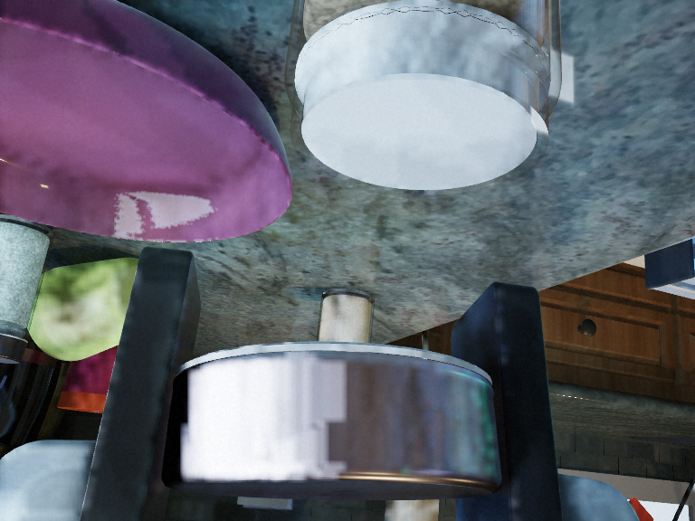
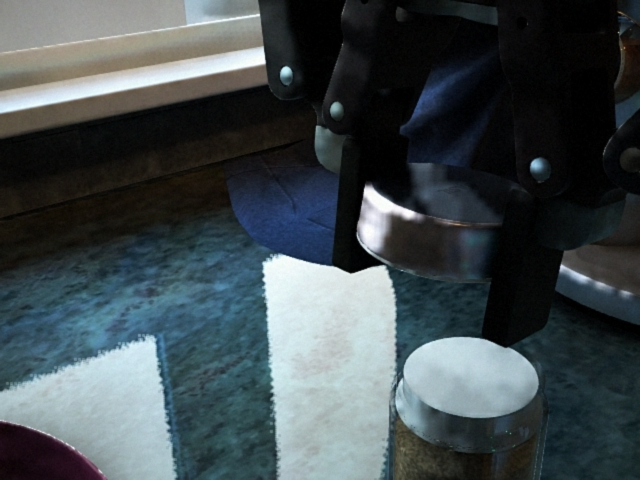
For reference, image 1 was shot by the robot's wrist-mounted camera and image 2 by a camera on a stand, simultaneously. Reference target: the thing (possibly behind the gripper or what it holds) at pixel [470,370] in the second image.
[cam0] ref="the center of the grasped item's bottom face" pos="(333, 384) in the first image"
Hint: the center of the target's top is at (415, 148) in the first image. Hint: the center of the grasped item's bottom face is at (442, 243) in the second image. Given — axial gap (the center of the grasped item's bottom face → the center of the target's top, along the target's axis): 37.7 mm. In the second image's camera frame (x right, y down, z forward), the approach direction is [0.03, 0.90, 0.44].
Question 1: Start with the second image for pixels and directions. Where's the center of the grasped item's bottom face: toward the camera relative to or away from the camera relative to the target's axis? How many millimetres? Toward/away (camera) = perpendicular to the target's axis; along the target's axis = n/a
away, 1.9 mm

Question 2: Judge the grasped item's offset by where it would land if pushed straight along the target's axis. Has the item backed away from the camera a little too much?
Yes

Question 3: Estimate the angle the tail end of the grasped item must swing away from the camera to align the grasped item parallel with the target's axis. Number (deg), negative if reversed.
-3

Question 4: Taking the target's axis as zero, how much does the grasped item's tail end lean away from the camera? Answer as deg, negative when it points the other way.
+3

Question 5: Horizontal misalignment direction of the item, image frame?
left

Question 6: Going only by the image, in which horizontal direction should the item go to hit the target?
Rightward

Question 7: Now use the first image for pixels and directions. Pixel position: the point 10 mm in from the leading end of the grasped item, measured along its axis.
(331, 457)

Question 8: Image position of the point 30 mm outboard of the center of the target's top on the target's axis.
(402, 335)

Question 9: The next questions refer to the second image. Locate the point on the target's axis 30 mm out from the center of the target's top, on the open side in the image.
(476, 275)

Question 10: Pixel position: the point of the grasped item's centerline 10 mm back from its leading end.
(448, 207)

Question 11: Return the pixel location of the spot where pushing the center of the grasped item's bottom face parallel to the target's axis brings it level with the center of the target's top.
(436, 364)

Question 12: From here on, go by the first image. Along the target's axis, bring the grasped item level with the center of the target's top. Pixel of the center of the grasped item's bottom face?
(357, 149)

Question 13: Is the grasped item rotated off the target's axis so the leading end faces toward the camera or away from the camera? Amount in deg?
away, 6 degrees

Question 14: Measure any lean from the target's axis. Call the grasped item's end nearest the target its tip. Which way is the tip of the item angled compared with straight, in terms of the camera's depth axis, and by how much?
Away from the camera, 6°
